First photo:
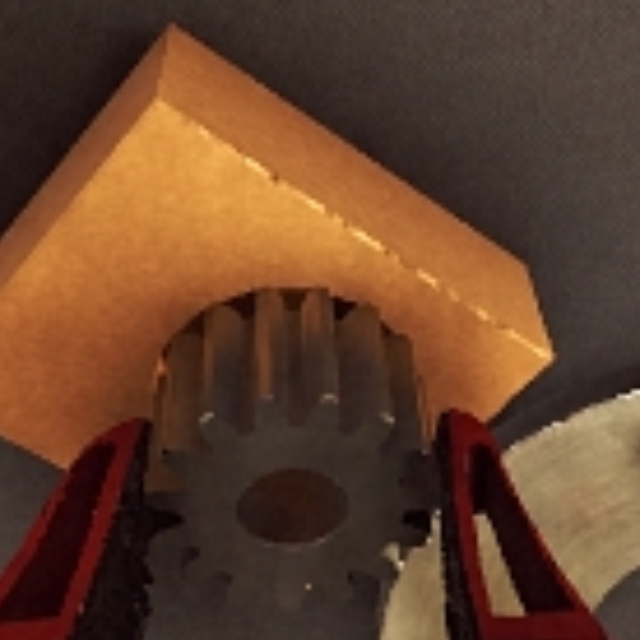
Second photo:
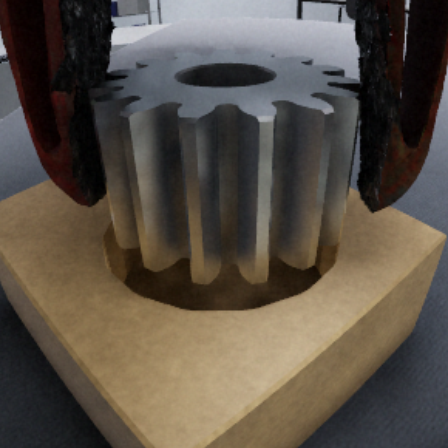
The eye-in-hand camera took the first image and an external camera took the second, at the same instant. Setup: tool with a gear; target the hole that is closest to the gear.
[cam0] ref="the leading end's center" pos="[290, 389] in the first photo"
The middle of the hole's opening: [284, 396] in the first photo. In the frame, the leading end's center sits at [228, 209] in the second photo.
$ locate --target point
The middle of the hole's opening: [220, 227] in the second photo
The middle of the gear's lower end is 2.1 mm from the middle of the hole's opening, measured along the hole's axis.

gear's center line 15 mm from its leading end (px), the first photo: [292, 457]
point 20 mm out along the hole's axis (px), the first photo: [285, 486]
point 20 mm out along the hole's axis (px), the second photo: [217, 122]
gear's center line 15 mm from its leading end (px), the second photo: [226, 133]
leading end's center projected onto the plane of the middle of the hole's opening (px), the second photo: [228, 219]
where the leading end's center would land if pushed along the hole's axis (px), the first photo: [290, 381]
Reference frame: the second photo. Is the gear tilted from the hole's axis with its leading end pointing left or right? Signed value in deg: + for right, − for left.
0
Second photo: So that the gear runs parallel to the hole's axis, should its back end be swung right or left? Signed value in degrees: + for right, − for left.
0
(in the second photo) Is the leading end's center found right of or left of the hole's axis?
right
